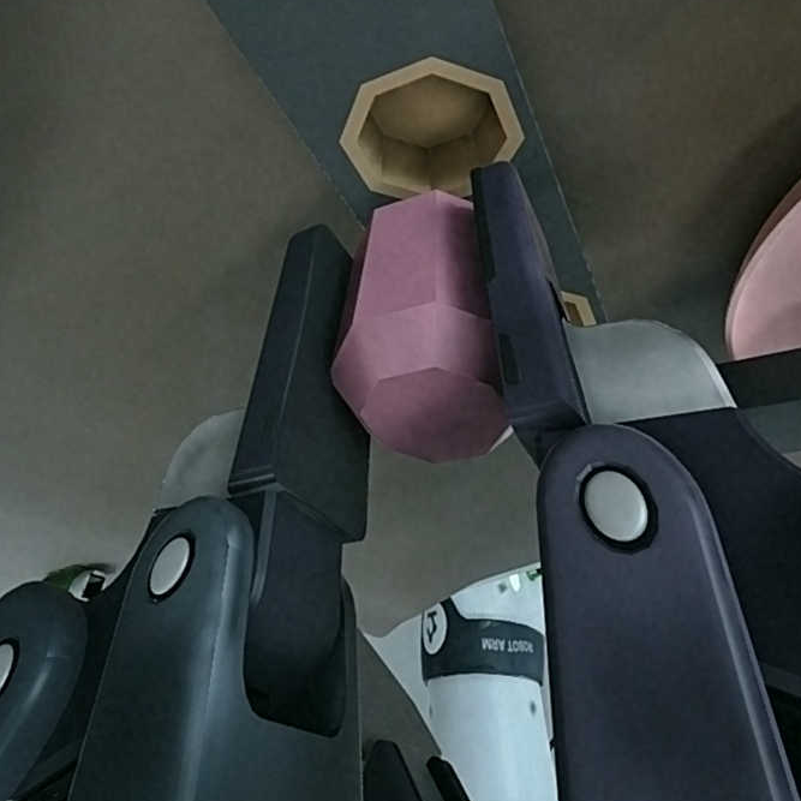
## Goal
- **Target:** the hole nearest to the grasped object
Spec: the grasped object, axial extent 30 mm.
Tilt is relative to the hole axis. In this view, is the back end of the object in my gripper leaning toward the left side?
Yes
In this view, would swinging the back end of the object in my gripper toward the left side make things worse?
Yes
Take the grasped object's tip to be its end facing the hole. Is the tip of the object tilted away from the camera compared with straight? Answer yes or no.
yes
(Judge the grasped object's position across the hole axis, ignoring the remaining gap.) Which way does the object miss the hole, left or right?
left
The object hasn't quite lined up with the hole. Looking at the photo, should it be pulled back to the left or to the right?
It should be pulled back to the right.
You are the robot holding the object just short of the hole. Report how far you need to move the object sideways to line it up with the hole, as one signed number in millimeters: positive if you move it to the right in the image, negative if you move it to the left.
+1 mm
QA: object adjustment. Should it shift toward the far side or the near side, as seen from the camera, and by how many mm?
Near side, 10 mm
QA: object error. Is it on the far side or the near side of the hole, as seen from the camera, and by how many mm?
Far side, 10 mm
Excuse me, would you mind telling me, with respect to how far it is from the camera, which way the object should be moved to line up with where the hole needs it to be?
Nearer the camera
